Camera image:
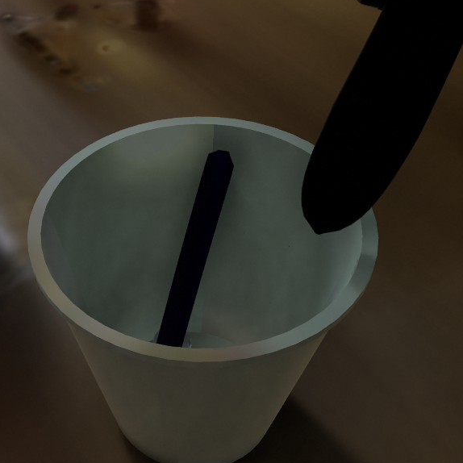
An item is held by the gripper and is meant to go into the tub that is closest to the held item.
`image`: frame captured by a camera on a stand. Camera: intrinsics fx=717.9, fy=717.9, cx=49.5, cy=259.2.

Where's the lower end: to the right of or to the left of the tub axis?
Right

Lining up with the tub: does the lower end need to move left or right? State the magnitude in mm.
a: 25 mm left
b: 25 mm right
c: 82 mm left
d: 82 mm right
a

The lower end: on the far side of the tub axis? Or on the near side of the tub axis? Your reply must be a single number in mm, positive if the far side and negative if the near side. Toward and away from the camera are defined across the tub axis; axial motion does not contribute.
-2

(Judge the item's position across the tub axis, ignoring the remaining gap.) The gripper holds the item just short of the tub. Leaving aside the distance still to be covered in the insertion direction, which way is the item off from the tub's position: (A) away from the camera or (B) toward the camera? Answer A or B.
B

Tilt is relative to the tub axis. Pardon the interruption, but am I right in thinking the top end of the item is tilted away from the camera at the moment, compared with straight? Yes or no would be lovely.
Yes

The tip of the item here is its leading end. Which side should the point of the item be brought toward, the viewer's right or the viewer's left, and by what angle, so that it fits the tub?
The viewer's right, 14°

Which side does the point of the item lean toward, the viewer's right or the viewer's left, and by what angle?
The viewer's left, 14°

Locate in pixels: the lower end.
(319, 227)

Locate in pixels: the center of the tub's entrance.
(195, 220)

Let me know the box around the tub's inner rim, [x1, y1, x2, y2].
[40, 124, 361, 348]

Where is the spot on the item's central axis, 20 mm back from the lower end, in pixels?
(361, 144)

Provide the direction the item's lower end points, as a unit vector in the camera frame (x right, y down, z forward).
[-0.15, 0.75, 0.65]

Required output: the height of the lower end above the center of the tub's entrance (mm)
3

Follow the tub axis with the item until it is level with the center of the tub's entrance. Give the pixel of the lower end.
(317, 236)

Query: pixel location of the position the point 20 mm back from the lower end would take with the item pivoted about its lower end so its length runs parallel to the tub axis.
(335, 150)
